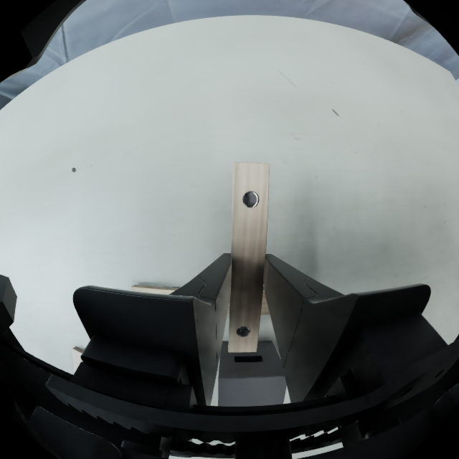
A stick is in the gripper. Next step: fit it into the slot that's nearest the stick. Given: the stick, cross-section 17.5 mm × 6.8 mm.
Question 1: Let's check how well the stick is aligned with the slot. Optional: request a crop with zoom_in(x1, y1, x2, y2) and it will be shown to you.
zoom_in(140, 220, 320, 400)
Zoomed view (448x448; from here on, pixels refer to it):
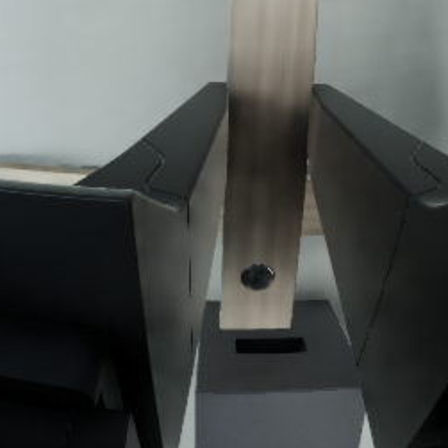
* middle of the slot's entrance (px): [270, 345]
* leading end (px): [254, 321]
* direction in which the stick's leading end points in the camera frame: [-0.02, 0.99, 0.17]
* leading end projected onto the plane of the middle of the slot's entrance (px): [252, 361]
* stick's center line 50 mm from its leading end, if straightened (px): [262, 131]
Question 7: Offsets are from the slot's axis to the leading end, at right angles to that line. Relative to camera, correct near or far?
Far
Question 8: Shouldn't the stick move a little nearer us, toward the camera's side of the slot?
No
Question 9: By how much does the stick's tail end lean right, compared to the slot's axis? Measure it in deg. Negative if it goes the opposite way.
1
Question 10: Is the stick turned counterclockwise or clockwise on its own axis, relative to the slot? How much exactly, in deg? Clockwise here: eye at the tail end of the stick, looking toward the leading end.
0°
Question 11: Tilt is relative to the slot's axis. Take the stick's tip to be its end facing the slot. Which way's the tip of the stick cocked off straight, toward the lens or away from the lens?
Away
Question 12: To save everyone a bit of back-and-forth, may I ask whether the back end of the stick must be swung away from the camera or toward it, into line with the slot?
Away
